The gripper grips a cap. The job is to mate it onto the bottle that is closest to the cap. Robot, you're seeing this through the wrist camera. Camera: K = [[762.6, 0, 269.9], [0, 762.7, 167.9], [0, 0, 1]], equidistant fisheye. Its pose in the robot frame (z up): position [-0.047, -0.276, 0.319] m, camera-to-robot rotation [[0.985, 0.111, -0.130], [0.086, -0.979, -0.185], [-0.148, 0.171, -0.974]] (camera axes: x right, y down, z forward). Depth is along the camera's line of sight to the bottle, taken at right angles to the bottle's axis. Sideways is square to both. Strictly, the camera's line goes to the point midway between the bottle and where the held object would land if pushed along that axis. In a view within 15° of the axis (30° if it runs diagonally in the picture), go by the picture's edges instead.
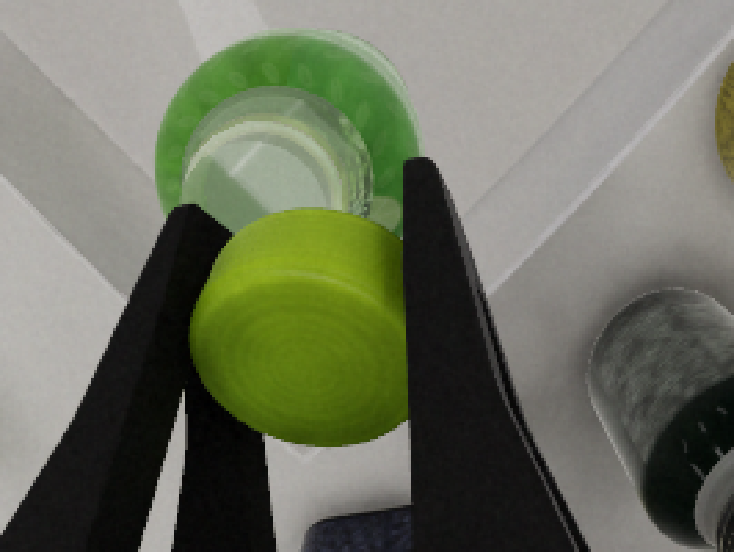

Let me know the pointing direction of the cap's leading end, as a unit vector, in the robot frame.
[0.07, 0.31, -0.95]
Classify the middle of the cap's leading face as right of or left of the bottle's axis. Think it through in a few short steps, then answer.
Leading end at (323, 308), bottle at (251, 216)
Gap along the axis ≈ 31.4 mm
Pushed straight on, it lands at (338, 243)
Its miss has a component of 90.4 px right
Scale that way ≈ 5.92 px/mm
Offset = 90.4 / 5.92 = 15.3 mm
Answer: right
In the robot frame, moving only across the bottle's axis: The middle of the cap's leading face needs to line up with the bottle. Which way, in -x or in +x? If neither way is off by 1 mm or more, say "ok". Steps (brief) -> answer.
Move right ≈ -15.3 mm, along [0.95, -0.32, 0.00]
Move away from the camera ≈ 2.1 mm, along [-0.32, -0.95, 0.00]
x: -15.3 × 0.95 + 2.1 × -0.32 = -15.2 mm
Answer: -x
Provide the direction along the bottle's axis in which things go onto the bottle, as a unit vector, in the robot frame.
[0.00, 0.00, -1.00]
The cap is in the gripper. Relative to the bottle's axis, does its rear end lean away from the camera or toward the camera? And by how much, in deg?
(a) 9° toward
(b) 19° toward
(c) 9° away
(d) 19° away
d
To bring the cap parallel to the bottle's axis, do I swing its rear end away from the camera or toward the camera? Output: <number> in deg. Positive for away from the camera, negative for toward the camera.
-19
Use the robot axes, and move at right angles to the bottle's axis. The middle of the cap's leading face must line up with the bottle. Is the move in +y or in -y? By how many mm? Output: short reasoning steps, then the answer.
Move right ≈ -15.3 mm, along [0.95, -0.32, 0.00]
Move away from the camera ≈ 2.1 mm, along [-0.32, -0.95, 0.00]
y: -15.3 × -0.32 + 2.1 × -0.95 = 2.9 mm
Answer: +y, 2.9 mm
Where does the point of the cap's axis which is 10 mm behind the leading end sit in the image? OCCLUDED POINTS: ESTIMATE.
(308, 359)
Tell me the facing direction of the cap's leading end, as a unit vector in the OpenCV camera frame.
[0.24, -0.46, 0.86]
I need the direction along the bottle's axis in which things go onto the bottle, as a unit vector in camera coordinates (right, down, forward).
[0.15, -0.17, 0.97]
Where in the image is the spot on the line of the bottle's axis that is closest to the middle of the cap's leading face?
(210, 271)
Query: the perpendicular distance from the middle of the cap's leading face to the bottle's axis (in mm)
15.4 mm
